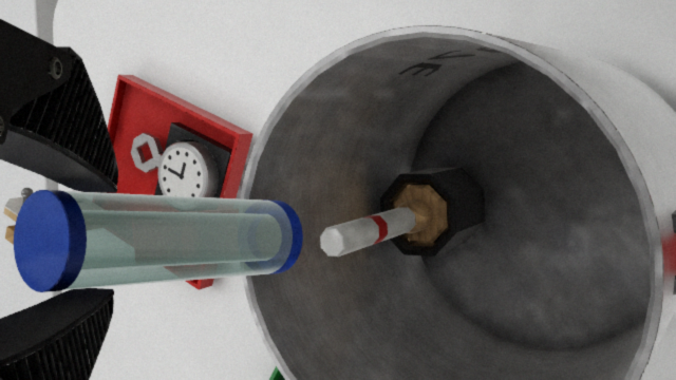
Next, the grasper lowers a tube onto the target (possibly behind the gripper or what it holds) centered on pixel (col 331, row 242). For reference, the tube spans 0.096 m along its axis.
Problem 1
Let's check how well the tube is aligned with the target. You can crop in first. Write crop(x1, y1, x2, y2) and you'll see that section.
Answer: crop(160, 90, 400, 330)
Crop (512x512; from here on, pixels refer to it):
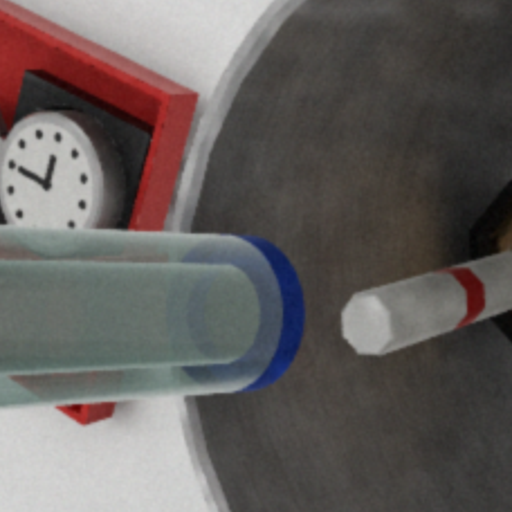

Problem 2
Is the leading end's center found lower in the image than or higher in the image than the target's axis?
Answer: higher

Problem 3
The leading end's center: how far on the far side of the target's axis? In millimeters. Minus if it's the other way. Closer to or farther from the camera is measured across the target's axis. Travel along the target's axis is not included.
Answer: 4.4

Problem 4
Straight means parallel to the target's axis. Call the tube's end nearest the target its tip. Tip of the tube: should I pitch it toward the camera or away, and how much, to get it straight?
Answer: Away, 2°

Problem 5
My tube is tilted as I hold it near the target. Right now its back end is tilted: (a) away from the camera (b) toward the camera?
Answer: a

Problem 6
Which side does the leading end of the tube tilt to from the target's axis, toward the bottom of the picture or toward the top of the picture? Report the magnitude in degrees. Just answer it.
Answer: down, 9°
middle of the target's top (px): (365, 325)
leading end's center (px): (245, 313)
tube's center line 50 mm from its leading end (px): (27, 316)
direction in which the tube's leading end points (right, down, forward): [0.60, 0.04, 0.80]
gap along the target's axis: 29.2 mm
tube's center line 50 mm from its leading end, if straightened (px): (46, 366)
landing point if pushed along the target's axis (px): (335, 288)
